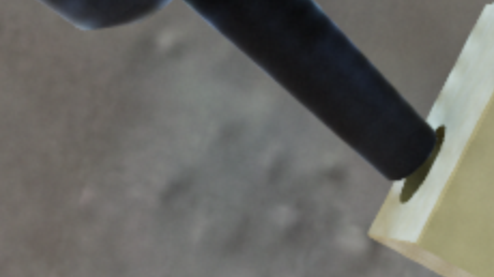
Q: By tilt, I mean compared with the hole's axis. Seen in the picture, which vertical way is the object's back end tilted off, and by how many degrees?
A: Up, 14.1°

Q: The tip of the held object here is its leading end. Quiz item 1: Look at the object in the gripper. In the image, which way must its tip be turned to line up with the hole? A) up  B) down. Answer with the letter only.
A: A

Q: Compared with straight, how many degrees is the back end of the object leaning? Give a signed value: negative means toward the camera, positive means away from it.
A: -11.4°
